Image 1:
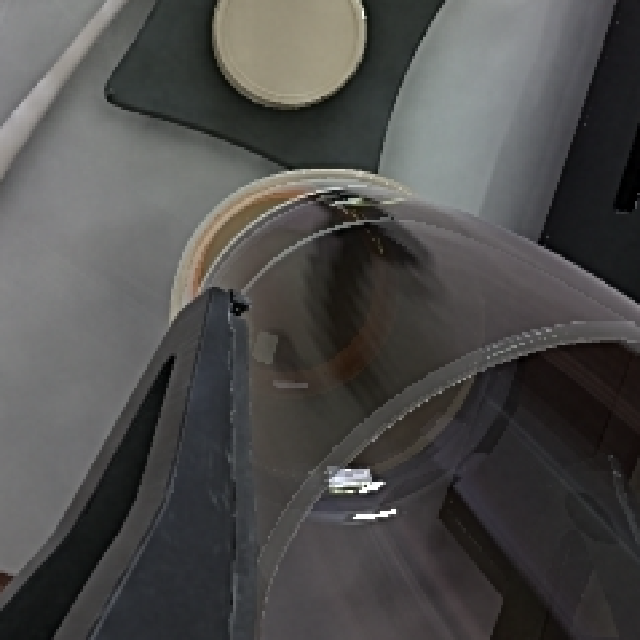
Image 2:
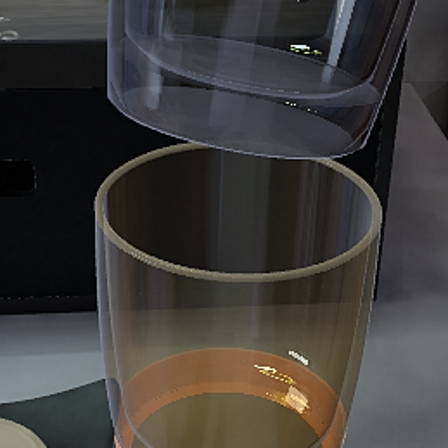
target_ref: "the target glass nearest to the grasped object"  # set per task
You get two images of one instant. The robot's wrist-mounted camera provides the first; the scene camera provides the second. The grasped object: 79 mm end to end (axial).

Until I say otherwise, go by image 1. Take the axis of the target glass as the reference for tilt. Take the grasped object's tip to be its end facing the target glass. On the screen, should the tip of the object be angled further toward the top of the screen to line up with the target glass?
No
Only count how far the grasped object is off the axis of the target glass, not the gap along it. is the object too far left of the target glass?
yes
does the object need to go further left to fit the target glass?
no
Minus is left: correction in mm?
2 mm
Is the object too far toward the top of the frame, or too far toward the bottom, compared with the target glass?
Too far toward the top
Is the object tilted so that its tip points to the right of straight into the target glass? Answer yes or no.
no
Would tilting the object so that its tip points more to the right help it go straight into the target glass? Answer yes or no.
yes
